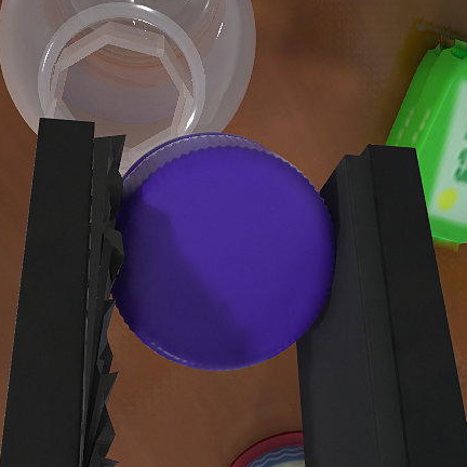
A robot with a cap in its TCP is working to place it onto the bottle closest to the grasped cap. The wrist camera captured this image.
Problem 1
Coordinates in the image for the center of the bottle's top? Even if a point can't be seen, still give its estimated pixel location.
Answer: [118, 109]
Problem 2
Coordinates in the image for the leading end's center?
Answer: [206, 233]
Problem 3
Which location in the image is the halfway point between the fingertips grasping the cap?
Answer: [214, 191]
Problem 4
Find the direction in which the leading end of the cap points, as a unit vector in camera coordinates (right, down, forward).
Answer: [-0.18, -0.21, 0.96]
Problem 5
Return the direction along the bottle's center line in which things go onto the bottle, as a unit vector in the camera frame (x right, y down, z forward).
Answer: [-0.07, -0.38, 0.92]
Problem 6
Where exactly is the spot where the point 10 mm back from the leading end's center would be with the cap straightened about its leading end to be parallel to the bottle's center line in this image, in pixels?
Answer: [210, 263]
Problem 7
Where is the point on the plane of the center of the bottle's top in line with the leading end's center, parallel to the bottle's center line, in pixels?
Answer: [197, 176]
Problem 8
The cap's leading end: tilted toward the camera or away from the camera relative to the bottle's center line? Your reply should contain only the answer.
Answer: away
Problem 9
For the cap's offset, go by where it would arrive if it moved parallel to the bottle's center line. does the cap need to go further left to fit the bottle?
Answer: yes
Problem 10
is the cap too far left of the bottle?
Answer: no
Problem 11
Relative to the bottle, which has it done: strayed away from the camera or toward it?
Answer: away
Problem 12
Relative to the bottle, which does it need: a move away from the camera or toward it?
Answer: toward
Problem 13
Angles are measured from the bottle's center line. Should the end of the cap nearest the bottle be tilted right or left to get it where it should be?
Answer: right
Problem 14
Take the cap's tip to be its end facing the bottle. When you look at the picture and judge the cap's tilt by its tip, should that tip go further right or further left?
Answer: The tip should go further right.
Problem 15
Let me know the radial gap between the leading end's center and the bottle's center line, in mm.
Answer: 17.7
